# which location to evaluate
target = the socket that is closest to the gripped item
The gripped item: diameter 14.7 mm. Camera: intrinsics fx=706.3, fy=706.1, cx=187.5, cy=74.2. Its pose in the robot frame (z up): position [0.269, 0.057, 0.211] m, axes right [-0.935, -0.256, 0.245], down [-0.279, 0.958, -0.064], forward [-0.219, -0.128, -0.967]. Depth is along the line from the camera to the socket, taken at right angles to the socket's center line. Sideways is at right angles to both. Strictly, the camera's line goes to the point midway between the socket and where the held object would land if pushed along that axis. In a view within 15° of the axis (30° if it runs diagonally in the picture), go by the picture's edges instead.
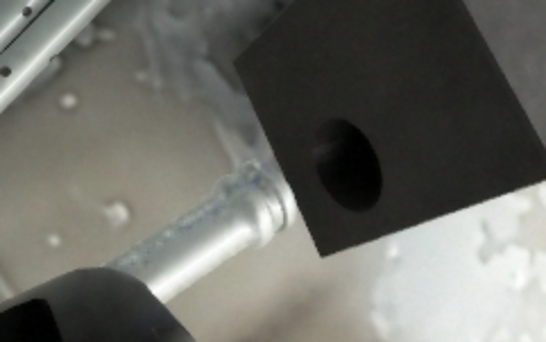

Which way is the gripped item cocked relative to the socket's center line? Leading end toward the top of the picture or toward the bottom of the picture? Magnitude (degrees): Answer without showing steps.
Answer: up, 11°
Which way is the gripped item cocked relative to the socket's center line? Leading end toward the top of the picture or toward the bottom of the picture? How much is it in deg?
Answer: up, 11°
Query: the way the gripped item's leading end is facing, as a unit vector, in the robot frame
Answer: [-0.72, -0.65, -0.23]
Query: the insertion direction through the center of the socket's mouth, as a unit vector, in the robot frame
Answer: [-0.84, -0.49, -0.24]
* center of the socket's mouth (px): [345, 165]
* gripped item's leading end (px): [272, 191]
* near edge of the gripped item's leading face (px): [290, 184]
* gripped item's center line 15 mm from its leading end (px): [212, 231]
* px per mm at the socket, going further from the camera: 3.1
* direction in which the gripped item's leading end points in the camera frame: [0.79, -0.41, 0.46]
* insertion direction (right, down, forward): [0.85, -0.23, 0.48]
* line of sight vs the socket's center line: 52°
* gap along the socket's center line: 19 mm
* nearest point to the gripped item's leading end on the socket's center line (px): [273, 193]
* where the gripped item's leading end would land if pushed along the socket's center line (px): [344, 163]
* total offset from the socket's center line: 0 mm
